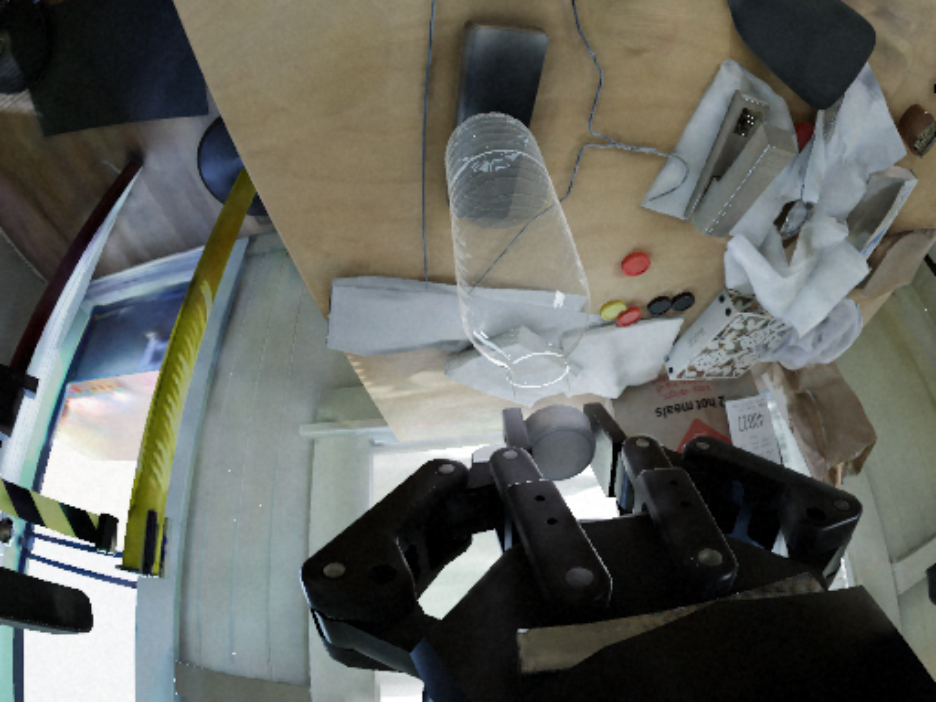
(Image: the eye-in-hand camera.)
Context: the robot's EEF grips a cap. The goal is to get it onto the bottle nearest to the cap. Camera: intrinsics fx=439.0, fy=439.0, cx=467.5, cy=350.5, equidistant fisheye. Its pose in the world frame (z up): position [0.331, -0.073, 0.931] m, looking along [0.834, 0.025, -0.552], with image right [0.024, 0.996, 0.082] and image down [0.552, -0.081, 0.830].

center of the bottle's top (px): (538, 373)
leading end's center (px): (554, 435)
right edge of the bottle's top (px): (570, 367)
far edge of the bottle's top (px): (541, 388)
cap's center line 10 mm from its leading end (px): (559, 452)
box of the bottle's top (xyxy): [507, 355, 570, 389]
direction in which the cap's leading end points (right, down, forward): [-0.01, -0.45, 0.89]
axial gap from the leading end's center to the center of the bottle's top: 32 mm
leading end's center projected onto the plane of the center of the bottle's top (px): (541, 364)
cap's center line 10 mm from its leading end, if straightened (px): (558, 460)
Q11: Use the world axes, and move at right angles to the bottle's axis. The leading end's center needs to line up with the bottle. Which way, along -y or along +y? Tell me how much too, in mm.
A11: 0 mm
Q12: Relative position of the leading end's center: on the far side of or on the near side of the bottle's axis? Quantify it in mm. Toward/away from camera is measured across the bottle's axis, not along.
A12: near side, 7 mm
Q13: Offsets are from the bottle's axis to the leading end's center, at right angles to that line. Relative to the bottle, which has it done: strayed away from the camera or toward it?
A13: toward
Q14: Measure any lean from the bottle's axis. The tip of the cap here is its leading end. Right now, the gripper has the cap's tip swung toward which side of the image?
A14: Left
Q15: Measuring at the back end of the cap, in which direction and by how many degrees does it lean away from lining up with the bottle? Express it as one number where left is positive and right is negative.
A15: -3°
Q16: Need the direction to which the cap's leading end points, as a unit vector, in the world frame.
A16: [0.50, 0.05, -0.87]
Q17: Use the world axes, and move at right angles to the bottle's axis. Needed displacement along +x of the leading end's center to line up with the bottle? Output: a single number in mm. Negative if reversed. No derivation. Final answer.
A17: 7
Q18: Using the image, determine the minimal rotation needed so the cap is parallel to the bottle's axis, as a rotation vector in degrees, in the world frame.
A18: [-3, 30, 0]
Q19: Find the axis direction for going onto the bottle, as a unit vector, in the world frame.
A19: [0.00, 0.00, -1.00]
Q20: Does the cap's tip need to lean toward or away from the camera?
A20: It needs to lean toward the camera.
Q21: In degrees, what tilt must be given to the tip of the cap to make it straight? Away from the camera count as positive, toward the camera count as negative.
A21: -30°
